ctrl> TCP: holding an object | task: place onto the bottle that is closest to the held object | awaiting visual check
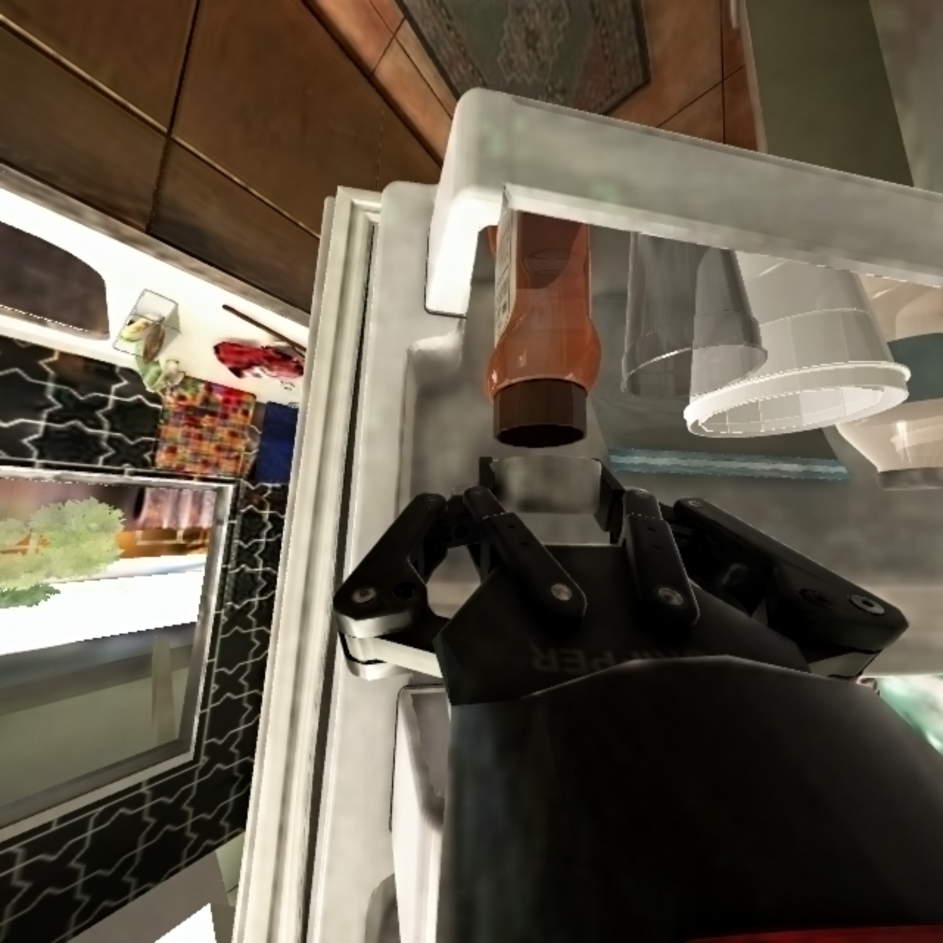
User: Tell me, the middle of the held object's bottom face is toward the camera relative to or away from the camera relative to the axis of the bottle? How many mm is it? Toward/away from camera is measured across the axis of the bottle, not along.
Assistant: Unclear from this view: probably between 10.0 mm toward and 2.0 mm away. A closer look or another angle would help.
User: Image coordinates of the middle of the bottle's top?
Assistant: (538, 437)
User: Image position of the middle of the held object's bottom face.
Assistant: (543, 465)
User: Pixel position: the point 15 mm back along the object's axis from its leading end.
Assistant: (542, 494)
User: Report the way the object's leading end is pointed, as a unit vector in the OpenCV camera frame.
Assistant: [0.04, -0.99, 0.14]
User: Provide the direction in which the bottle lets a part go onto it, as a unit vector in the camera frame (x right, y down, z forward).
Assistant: [0.03, -0.99, 0.15]
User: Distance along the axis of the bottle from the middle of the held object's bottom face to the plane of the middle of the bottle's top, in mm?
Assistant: 15.1 mm
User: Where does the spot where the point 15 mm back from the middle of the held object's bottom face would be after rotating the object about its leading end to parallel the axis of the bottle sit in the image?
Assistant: (543, 494)
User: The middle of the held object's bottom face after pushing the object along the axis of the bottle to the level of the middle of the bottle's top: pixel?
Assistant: (542, 436)
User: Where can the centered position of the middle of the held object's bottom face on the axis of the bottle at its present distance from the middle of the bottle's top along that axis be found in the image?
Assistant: (538, 466)
